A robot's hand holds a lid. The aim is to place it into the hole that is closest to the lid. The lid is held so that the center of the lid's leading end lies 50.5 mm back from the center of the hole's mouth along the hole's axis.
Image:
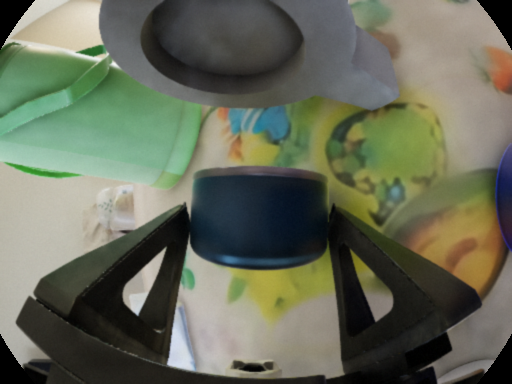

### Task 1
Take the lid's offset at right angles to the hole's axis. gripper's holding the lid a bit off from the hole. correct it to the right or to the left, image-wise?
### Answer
to the left
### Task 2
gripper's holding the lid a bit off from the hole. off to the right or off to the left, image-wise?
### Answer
to the right
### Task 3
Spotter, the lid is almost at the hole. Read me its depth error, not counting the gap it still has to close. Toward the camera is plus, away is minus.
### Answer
-30.5 mm
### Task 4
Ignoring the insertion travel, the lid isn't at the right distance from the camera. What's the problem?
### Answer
It's too far from the camera.
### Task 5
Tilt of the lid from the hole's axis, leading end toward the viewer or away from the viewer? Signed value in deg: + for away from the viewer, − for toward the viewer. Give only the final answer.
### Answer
0
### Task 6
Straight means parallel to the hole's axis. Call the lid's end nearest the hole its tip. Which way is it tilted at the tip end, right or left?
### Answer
left
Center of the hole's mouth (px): (220, 54)
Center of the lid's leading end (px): (260, 177)
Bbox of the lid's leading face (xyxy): [192, 164, 328, 184]
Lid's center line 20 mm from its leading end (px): (259, 215)
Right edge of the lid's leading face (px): (322, 181)
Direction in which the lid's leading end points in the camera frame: [0.03, -1.00, 0.05]
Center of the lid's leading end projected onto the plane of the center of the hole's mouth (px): (268, 93)
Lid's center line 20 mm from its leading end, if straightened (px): (257, 215)
